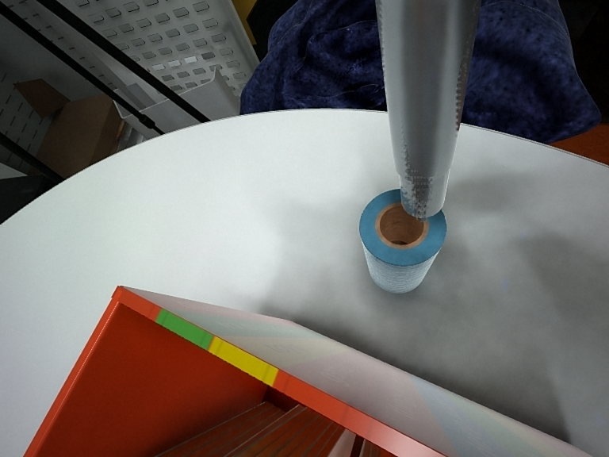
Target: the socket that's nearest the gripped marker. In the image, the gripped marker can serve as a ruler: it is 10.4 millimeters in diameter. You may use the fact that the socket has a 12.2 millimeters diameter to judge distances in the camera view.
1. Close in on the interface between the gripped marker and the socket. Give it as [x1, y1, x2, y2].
[340, 100, 500, 260]
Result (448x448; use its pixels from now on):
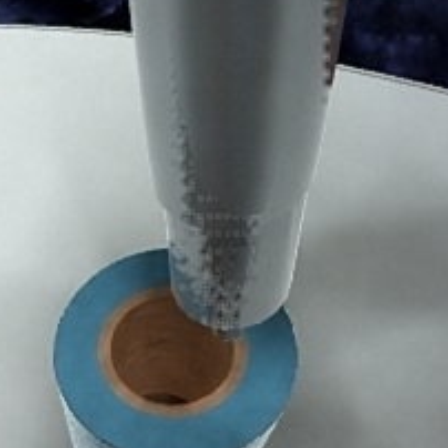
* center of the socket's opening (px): (170, 349)
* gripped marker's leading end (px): (227, 333)
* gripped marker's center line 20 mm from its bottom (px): (230, 217)
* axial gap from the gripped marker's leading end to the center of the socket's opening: 5.7 mm
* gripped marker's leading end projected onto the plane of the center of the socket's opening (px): (221, 355)
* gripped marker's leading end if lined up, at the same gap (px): (173, 327)

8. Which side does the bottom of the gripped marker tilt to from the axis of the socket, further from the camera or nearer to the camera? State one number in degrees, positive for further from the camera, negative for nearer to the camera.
-1.5

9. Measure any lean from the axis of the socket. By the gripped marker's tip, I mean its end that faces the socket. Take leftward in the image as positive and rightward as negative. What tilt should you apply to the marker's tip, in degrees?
5.4°

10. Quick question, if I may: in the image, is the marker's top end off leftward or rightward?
It is off 5.4° leftward.
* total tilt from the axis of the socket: 5.6°
